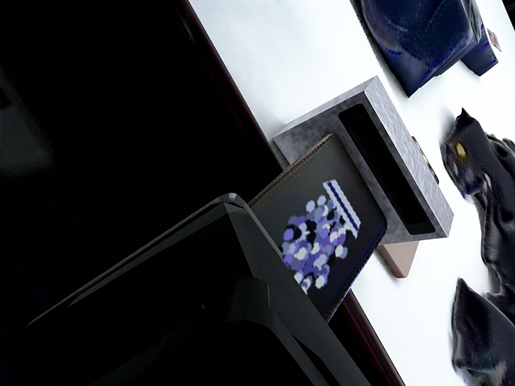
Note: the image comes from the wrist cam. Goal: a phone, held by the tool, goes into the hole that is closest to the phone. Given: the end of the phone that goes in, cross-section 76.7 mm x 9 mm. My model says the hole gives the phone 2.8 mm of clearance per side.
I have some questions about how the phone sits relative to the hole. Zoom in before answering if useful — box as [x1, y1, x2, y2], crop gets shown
[230, 70, 500, 340]
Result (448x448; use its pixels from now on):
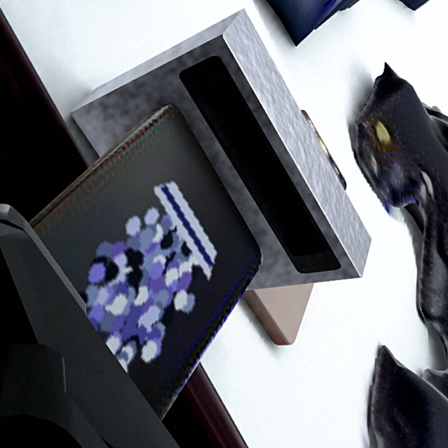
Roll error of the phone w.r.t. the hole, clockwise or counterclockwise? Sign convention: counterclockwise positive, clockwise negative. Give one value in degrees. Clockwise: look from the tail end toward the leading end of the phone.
+1
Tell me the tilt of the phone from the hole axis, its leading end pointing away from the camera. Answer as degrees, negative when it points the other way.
-2
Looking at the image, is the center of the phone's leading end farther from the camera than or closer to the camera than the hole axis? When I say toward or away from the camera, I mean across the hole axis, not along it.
Farther
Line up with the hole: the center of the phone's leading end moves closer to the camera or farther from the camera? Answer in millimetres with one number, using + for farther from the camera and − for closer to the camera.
-8.8
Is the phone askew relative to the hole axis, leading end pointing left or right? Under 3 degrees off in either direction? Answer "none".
Right
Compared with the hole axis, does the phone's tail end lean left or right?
Left
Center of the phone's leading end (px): [213, 182]
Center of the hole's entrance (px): [262, 173]
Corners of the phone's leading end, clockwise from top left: [160, 109], [177, 101], [265, 253], [246, 255]
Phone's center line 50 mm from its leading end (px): [149, 259]
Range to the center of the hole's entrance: 22.8 cm
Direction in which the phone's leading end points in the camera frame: [0.62, -0.56, 0.56]
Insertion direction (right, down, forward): [0.53, -0.59, 0.62]
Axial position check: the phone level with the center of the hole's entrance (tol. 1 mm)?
No
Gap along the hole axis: 6.9 mm
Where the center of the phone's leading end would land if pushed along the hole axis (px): [219, 173]
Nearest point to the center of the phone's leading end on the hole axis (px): [257, 184]
